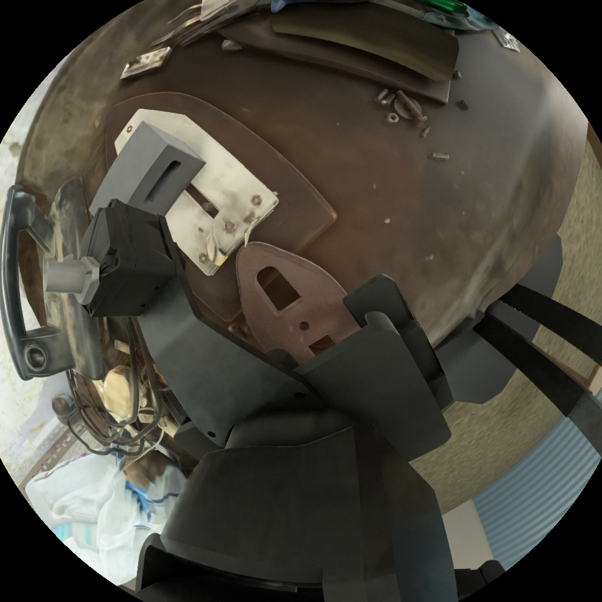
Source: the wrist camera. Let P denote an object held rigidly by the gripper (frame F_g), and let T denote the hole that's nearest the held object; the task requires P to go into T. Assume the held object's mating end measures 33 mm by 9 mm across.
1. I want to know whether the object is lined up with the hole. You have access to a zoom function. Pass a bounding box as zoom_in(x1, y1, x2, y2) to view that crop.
zoom_in(80, 80, 430, 430)
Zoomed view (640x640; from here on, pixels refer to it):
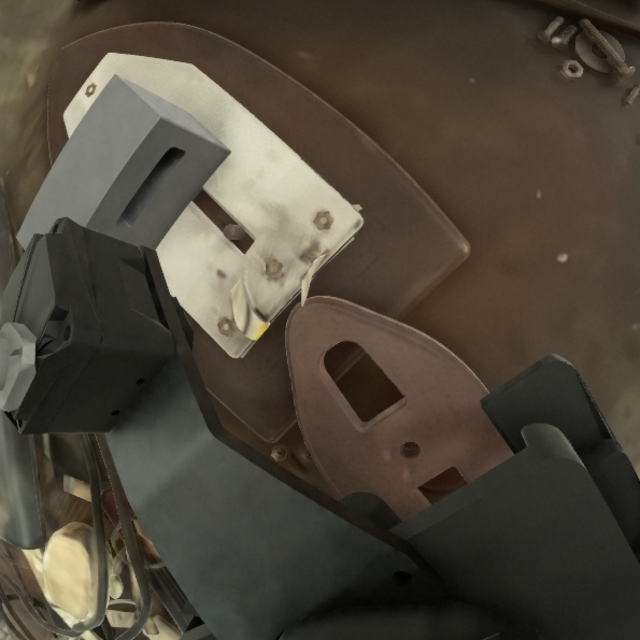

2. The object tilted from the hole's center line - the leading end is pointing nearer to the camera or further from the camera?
nearer

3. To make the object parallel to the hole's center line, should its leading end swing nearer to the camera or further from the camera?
further

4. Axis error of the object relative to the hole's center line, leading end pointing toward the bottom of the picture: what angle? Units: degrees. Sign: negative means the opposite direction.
-7

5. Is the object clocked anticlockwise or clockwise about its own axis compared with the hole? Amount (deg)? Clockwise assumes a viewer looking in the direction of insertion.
clockwise, 1°

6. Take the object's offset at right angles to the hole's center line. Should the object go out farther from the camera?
No

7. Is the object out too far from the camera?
Yes

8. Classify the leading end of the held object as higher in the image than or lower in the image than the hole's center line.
higher

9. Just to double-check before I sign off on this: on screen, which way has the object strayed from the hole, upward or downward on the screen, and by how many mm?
Upward, 9.5 mm

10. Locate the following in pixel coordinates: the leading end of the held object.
(299, 302)

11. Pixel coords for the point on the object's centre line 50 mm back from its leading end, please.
(381, 409)

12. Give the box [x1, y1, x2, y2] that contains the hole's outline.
[113, 145, 187, 227]

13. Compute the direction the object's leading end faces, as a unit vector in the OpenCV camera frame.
[-0.58, -0.77, -0.26]

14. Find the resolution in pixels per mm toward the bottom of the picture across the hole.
2.9

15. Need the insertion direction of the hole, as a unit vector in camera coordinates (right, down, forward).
[-0.69, -0.69, -0.20]

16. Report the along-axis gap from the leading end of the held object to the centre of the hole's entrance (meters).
0.0669 m

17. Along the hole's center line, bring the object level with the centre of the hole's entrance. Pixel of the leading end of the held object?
(184, 187)

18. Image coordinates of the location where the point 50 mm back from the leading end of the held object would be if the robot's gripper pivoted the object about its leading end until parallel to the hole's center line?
(396, 399)
